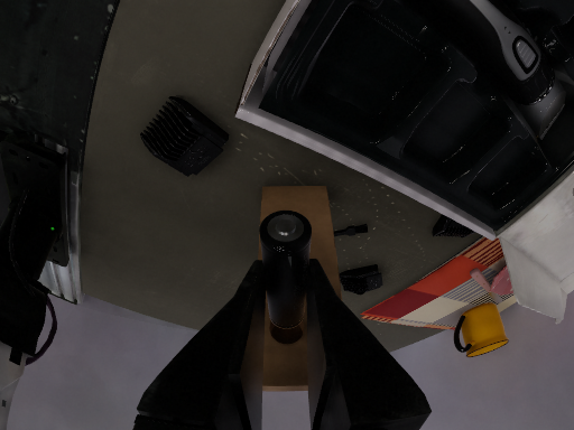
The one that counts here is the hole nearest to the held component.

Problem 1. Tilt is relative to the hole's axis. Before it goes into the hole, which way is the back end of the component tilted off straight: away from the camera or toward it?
The back end is tilted 4° away from the camera.
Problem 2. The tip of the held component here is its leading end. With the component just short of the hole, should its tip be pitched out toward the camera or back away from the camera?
Back away from the camera
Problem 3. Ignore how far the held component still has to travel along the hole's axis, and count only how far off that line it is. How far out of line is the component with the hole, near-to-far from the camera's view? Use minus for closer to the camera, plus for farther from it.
+1.7 mm
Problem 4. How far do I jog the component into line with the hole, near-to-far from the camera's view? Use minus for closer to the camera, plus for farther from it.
-1.7 mm
